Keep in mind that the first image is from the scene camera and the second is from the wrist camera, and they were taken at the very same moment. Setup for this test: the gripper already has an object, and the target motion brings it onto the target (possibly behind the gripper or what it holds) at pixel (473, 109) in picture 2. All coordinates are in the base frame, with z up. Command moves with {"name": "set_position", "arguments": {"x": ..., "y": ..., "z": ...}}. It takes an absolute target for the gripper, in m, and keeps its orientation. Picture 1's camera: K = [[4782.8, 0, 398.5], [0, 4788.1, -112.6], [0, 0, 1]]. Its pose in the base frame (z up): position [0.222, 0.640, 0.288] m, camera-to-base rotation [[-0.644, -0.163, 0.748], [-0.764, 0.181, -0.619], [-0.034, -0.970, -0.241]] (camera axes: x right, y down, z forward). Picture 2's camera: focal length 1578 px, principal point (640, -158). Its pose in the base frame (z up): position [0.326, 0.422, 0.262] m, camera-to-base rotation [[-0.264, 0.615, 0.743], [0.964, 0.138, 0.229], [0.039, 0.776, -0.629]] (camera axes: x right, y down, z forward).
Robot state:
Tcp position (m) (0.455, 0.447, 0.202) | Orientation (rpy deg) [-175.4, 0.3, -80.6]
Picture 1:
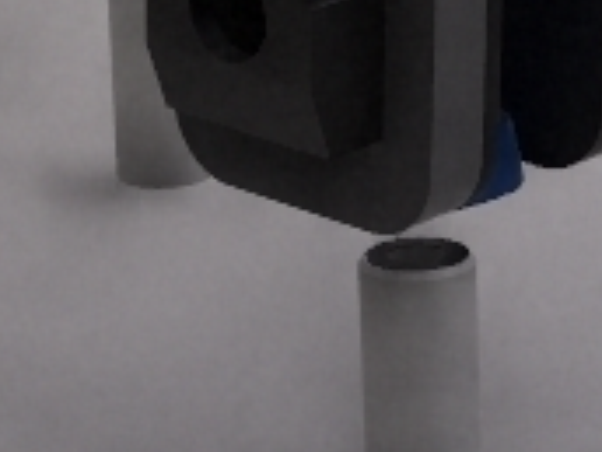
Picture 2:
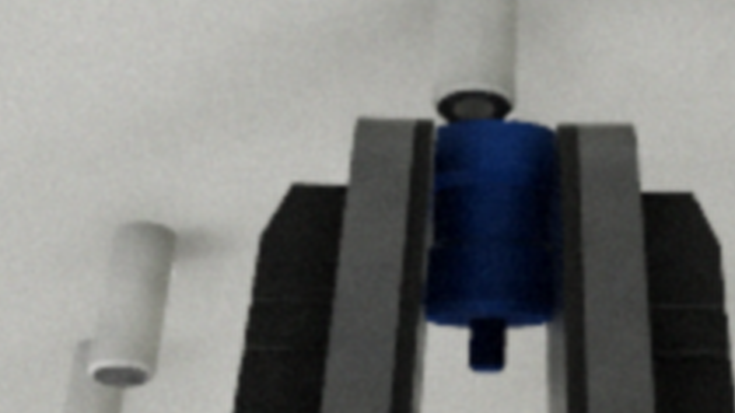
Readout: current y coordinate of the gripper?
0.447 m
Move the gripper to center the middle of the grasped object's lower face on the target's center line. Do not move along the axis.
{"name": "set_position", "arguments": {"x": 0.459, "y": 0.446, "z": 0.202}}
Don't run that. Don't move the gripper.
{"name": "set_position", "arguments": {"x": 0.455, "y": 0.447, "z": 0.202}}
